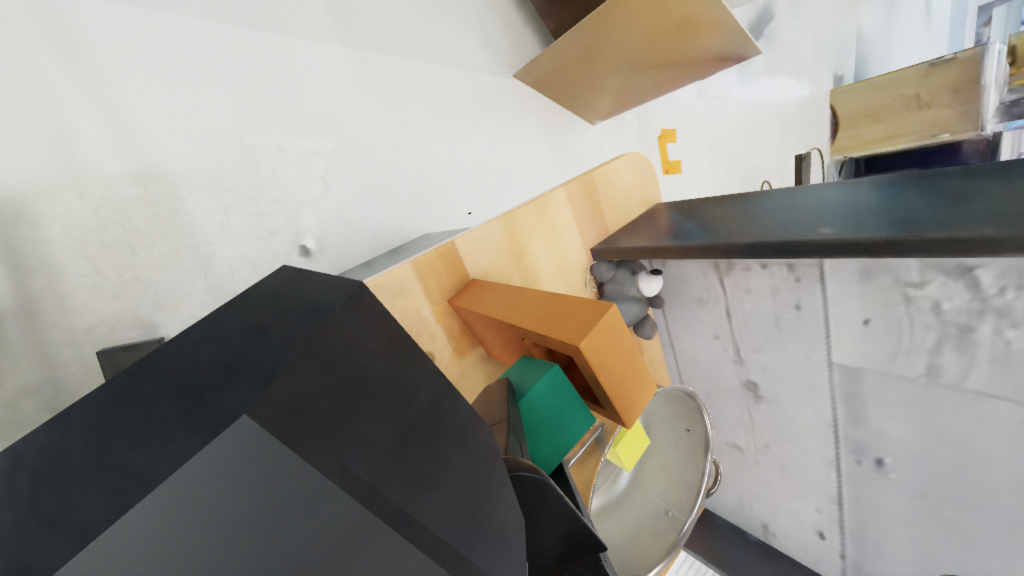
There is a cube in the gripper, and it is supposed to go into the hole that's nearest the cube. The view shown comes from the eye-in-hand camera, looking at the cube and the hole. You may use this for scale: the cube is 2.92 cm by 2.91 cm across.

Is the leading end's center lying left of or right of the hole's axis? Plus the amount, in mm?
Right, 2.1 mm

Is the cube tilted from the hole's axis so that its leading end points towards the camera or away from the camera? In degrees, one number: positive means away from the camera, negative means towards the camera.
1

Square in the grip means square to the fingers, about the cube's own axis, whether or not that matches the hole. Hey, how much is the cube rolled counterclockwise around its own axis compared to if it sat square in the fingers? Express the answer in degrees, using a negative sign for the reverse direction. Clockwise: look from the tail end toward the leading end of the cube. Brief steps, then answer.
Across its leading end, its midline runs from [539, 358] to [576, 410]
Square in the fingers, that would run from [542, 359] to [572, 408]
So it's rolled about 10° counterclockwise
Answer: 10

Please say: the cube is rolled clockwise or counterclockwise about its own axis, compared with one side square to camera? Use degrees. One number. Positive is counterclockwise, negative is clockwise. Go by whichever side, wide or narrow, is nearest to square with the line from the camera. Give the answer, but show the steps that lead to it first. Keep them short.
Across its leading end, its midline runs from [539, 358] to [576, 410]
Square to the camera, that would run from [533, 359] to [584, 411]
So it's rolled about 30° clockwise
Answer: -30

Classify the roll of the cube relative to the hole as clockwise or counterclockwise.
Counterclockwise

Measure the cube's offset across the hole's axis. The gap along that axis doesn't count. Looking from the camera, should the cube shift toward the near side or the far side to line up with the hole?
Near side

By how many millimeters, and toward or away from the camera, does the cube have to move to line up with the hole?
6.7 mm toward the camera.

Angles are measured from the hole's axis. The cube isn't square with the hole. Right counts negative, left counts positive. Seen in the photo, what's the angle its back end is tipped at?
4°

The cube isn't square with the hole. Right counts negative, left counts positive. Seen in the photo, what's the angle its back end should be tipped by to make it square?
-4°
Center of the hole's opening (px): [561, 372]
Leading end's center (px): [558, 384]
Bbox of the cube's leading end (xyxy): [523, 353, 598, 420]
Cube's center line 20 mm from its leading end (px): [524, 419]
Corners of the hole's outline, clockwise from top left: [521, 337], [572, 356], [605, 410], [553, 384]
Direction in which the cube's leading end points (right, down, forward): [0.72, -0.59, 0.36]
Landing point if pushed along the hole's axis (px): [562, 379]
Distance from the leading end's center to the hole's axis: 7.0 mm
